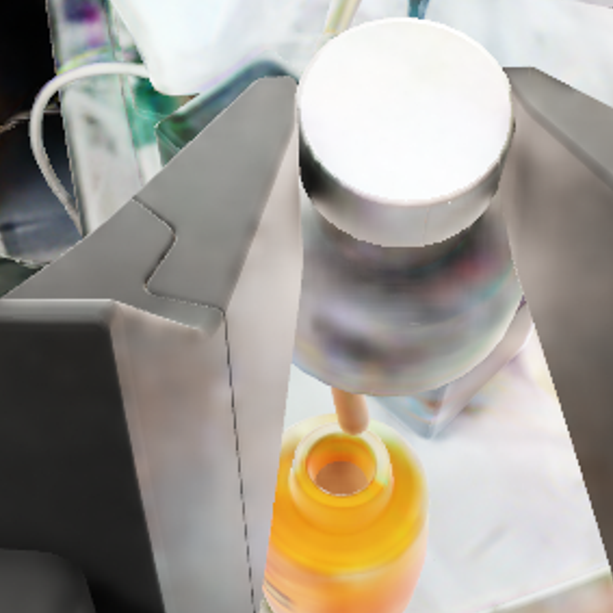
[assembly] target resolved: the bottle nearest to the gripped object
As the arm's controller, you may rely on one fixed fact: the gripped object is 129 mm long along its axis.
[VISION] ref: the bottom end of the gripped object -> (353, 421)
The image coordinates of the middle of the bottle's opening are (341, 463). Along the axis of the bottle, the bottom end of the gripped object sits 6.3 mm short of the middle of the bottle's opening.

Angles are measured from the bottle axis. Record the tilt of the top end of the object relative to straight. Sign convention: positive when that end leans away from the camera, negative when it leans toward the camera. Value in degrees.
-8°
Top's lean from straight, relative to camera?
8° toward the camera.
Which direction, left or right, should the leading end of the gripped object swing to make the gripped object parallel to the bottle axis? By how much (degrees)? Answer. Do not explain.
right, 1°
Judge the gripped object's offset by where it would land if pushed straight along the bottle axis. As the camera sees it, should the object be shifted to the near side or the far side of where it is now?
the near side
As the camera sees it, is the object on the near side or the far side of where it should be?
the far side
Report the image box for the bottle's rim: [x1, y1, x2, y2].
[307, 432, 375, 494]
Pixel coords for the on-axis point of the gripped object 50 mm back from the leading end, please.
(363, 347)
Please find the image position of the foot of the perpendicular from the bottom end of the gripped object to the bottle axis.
(342, 453)
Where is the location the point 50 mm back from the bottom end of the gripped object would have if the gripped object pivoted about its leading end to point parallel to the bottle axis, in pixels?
(359, 310)
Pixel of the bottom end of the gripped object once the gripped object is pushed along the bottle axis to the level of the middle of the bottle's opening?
(353, 431)
